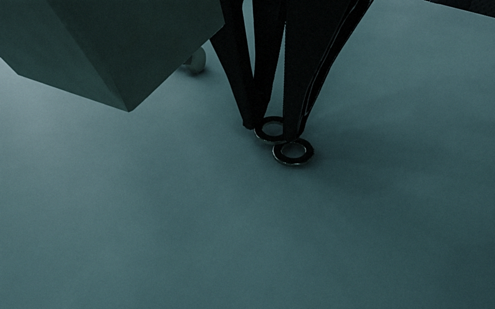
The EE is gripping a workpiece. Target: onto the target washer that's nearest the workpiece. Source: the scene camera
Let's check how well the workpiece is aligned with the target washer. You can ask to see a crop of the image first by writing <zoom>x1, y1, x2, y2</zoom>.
<zoom>190, 50, 340, 200</zoom>
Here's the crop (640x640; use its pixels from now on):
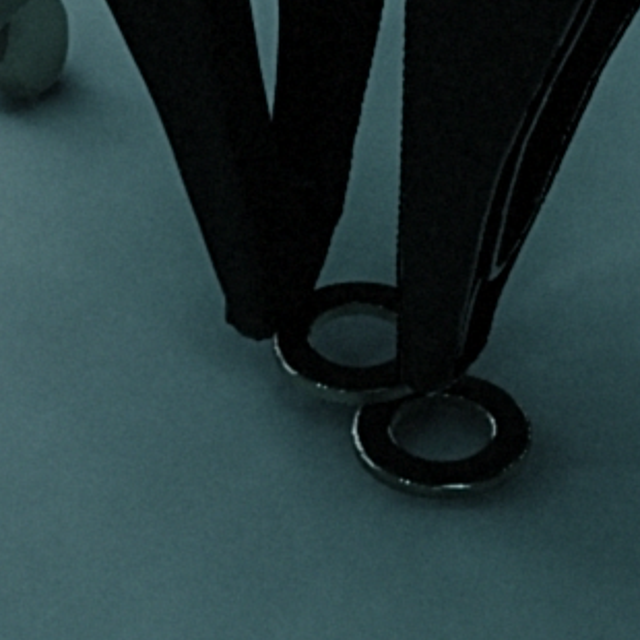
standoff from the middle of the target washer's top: 0.3 cm
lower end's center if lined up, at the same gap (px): (442, 405)
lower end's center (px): (358, 346)
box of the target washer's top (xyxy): [351, 369, 533, 487]
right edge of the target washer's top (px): (533, 426)
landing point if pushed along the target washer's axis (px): (358, 366)
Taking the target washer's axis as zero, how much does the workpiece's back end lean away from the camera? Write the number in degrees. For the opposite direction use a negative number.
-3.1
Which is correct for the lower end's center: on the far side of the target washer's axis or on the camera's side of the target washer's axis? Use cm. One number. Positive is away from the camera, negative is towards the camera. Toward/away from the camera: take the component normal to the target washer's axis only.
+1.0
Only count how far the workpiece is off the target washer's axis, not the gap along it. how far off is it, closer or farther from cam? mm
farther, 10 mm
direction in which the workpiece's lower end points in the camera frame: [0.04, 0.71, 0.71]
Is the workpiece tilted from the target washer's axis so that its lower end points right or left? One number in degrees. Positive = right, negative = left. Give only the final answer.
-1.4
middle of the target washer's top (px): (441, 425)
